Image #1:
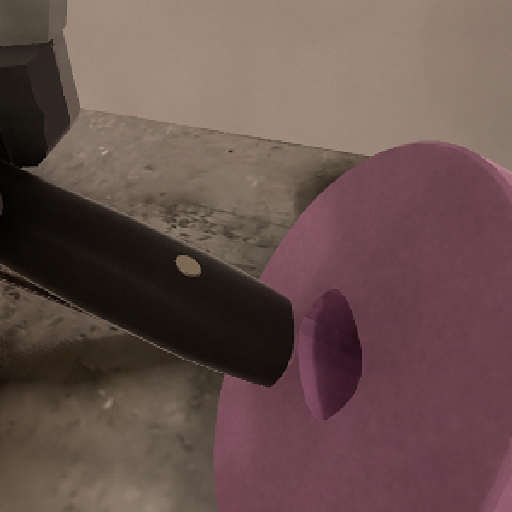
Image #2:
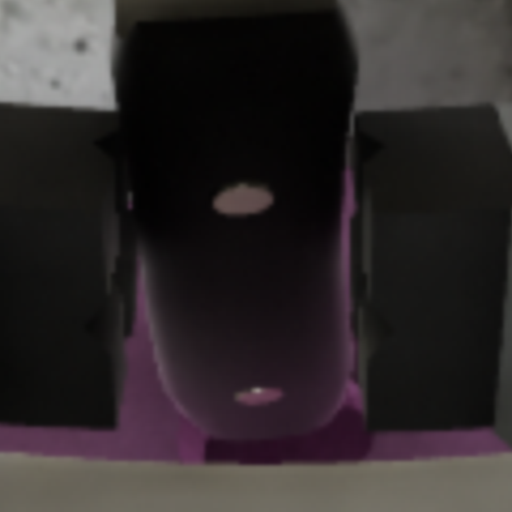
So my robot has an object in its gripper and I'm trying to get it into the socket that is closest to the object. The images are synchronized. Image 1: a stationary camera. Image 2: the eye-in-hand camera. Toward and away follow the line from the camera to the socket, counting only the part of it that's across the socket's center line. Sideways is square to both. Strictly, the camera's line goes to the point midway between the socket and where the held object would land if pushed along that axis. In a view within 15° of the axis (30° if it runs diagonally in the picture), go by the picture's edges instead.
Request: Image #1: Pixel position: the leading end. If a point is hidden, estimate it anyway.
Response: [287, 348]
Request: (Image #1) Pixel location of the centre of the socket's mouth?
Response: [326, 350]
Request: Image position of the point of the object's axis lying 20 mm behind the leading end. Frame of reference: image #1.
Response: [168, 289]
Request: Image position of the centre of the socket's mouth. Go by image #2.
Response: [274, 431]
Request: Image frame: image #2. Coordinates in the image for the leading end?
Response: [258, 402]
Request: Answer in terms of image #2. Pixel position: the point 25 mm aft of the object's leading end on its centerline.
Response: [254, 318]
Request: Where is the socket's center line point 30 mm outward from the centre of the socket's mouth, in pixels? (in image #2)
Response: [228, 361]
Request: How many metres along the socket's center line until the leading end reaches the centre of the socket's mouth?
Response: 0.0054 m
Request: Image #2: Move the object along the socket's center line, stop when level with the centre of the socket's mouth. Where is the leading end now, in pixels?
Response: [265, 414]
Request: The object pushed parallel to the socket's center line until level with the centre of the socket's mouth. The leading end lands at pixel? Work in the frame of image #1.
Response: [318, 362]
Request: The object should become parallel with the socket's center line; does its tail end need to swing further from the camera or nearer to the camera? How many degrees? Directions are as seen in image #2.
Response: 0°
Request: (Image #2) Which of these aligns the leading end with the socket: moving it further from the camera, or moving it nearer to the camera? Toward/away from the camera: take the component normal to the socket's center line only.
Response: Nearer
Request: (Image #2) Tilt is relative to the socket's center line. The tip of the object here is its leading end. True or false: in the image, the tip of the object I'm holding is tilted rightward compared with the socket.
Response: False
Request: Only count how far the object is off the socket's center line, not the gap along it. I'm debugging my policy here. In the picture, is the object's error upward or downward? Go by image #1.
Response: Downward
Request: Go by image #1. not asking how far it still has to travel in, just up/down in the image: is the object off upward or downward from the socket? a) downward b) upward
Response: a
